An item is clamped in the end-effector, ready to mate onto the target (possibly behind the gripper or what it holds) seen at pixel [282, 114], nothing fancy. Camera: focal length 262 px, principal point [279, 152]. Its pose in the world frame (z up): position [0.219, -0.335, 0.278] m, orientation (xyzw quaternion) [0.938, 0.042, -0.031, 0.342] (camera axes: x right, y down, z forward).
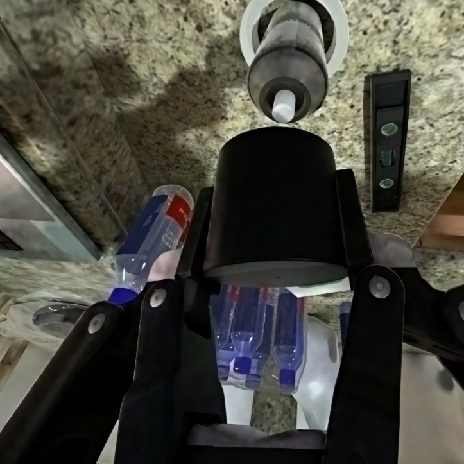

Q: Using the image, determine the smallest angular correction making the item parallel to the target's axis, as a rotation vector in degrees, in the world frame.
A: [-15, -7, 0]

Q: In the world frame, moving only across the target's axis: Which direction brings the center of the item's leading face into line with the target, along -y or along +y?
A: +y

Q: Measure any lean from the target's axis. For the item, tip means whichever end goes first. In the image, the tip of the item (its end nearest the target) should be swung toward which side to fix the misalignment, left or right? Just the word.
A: right

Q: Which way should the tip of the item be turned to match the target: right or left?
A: Right

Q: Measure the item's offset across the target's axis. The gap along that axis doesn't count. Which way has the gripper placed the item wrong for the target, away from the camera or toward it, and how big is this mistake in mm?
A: Away from the camera, 5.8 mm.

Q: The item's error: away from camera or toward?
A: Away from the camera.

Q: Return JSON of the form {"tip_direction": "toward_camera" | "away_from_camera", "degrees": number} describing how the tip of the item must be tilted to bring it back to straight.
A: {"tip_direction": "away_from_camera", "degrees": 15}

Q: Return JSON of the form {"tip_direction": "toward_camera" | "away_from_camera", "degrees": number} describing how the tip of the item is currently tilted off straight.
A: {"tip_direction": "toward_camera", "degrees": 15}

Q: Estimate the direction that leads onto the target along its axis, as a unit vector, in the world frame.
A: [0.00, 0.00, -1.00]

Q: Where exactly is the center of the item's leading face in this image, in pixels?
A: [276, 163]

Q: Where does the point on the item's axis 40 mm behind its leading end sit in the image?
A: [278, 256]

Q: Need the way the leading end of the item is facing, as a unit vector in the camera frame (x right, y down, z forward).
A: [-0.02, -0.82, 0.57]

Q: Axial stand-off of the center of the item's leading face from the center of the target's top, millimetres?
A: 32.1 mm

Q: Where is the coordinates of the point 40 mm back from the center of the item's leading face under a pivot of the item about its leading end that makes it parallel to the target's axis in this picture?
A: [264, 243]

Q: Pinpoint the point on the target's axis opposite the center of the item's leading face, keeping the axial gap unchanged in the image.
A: [277, 153]

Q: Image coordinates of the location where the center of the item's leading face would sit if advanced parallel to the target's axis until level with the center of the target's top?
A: [282, 123]
